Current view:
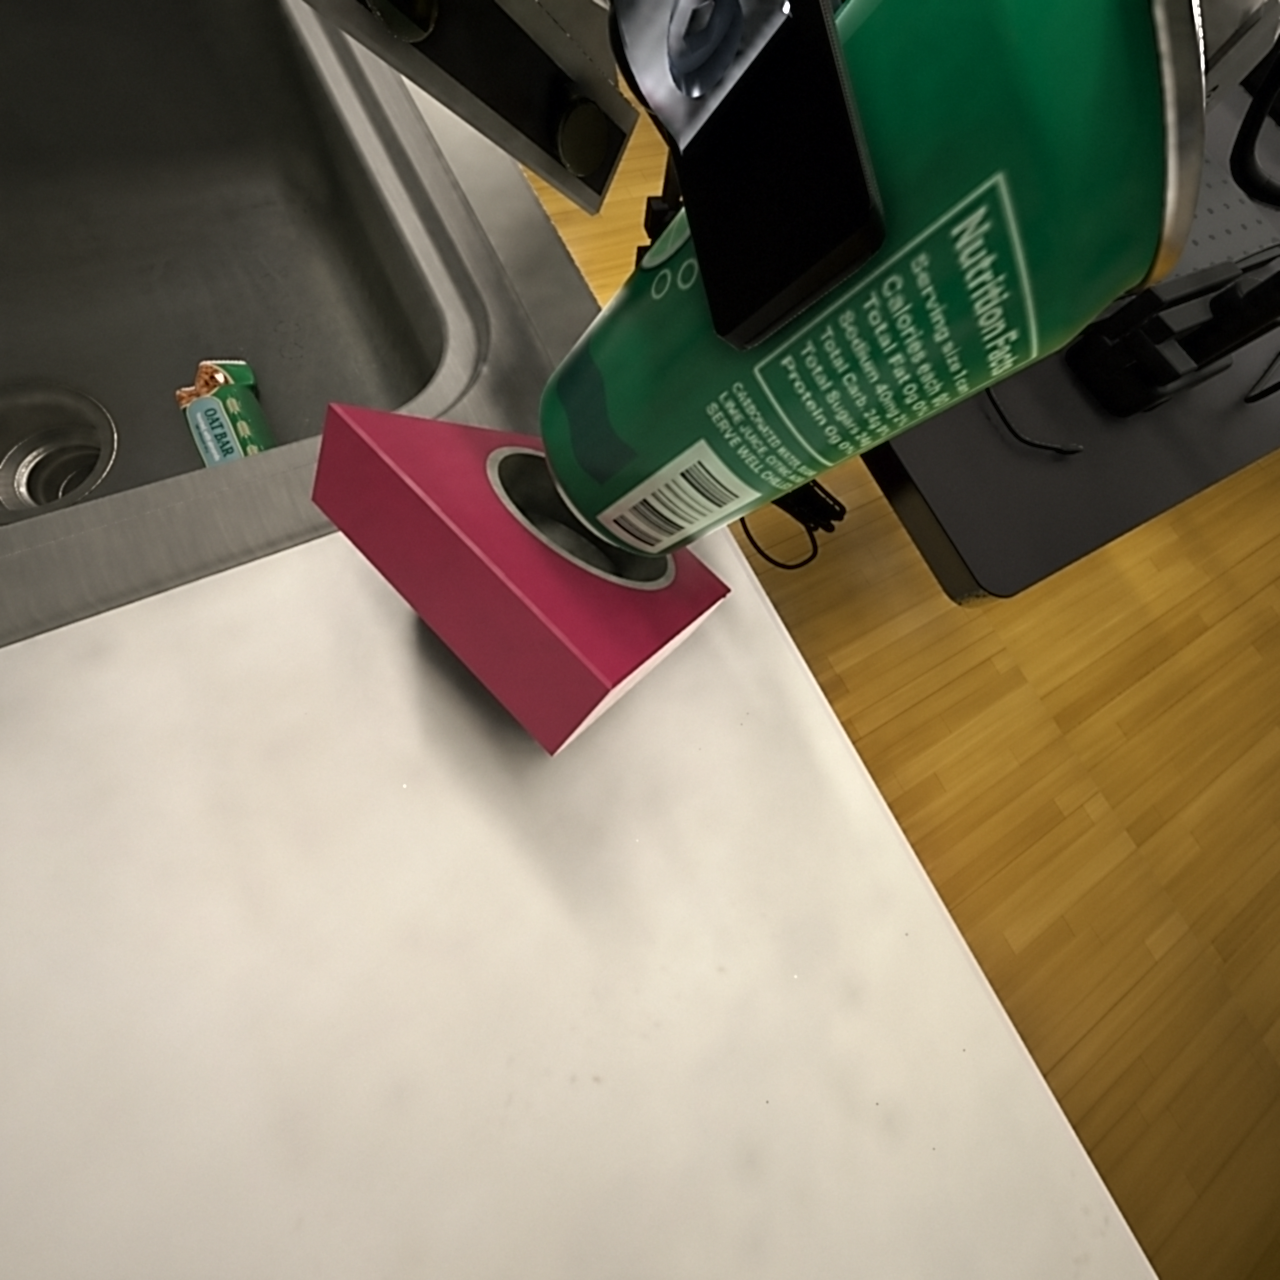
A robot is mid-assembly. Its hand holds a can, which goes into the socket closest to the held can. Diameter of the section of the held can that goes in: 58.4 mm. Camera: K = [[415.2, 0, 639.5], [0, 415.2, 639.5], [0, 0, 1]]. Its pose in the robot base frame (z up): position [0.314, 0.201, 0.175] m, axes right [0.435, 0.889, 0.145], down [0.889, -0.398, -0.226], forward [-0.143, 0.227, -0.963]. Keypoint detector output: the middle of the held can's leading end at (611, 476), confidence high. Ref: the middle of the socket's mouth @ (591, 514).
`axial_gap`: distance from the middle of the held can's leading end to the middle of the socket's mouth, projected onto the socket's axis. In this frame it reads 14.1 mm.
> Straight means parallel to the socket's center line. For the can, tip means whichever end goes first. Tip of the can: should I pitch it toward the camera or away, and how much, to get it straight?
Toward, 21.1°
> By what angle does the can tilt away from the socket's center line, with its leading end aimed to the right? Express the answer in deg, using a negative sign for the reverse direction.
-15.3
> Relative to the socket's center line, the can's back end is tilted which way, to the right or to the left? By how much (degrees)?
right, 15.3 degrees
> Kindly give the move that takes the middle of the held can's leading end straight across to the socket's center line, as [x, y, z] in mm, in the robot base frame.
[0.5, 0.7, -0.4]
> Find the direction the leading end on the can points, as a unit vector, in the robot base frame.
[-0.17, -0.55, -0.82]
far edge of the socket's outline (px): (606, 488)
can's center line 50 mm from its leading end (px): (754, 359)
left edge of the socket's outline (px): (505, 456)
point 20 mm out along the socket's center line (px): (624, 461)
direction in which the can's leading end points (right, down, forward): [-0.68, 0.25, 0.69]
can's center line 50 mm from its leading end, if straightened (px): (718, 300)
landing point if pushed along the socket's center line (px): (588, 513)
